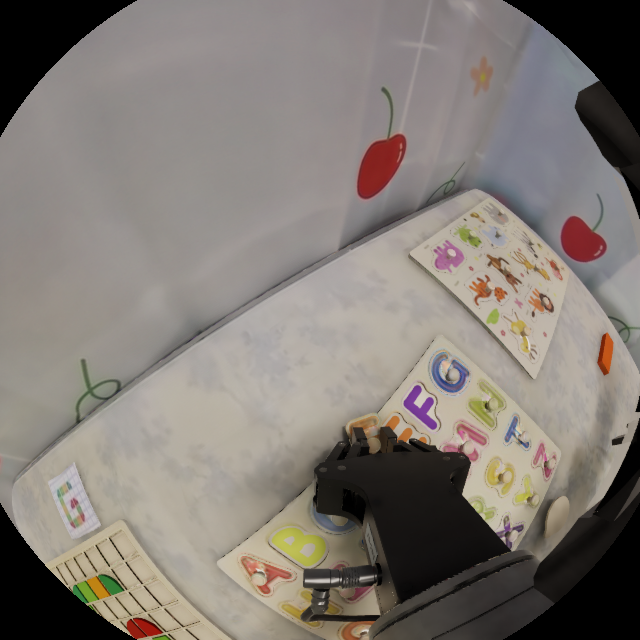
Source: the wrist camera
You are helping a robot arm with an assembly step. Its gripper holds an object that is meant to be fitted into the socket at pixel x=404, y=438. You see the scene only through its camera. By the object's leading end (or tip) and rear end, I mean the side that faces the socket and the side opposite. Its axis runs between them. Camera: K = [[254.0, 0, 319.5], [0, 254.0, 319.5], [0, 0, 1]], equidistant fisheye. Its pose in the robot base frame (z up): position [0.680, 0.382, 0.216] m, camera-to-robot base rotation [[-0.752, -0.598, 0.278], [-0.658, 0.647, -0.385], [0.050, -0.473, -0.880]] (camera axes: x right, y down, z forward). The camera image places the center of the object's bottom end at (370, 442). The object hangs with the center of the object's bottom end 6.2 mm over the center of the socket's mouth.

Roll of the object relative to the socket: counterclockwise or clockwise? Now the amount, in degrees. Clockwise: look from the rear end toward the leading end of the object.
29.9° clockwise
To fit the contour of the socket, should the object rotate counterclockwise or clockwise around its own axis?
Counterclockwise
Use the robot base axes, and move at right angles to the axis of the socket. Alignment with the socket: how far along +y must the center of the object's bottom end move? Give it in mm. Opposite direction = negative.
-21.3
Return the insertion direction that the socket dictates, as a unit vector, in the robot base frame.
[0.00, 0.00, -1.00]
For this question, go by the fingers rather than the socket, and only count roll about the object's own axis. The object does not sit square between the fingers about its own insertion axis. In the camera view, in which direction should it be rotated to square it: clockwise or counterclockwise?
Clockwise
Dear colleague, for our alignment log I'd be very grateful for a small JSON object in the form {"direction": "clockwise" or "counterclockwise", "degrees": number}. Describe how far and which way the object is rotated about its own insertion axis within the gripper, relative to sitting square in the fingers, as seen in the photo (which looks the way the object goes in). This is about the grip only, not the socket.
{"direction": "counterclockwise", "degrees": 20.3}
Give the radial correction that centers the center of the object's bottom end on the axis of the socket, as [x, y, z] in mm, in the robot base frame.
[-22.7, -21.3, 0.0]
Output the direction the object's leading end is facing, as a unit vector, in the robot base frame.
[-0.06, 0.05, -1.00]
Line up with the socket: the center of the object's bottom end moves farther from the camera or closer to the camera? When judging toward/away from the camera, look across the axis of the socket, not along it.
Farther
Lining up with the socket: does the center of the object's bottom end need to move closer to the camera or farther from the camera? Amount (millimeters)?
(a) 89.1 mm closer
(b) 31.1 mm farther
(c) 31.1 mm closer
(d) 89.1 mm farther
b
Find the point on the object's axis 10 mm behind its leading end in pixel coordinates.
(373, 441)
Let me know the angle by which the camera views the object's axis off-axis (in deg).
13.9
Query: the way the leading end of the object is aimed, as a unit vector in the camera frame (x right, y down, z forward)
[-0.04, 0.54, 0.84]
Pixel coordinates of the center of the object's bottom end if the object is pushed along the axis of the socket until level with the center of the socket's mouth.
(368, 442)
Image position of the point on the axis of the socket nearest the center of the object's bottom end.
(407, 438)
